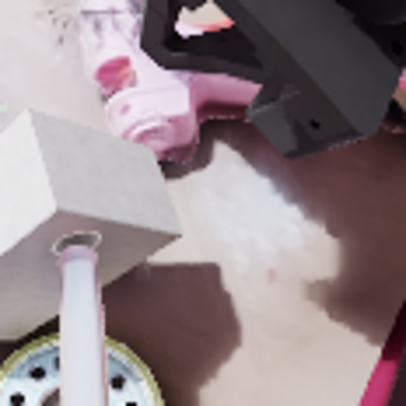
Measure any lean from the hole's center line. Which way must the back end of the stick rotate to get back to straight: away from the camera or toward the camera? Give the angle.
Away from the camera, 28°

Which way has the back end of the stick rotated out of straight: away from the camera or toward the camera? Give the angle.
Toward the camera, 28°

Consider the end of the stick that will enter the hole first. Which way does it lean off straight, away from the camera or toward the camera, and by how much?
Away from the camera, 28°

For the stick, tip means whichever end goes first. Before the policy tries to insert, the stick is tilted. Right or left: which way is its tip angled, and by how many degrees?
Right, 8 degrees

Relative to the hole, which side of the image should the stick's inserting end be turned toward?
Left

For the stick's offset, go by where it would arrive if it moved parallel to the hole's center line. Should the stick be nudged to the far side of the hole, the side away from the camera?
No

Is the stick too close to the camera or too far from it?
Too far
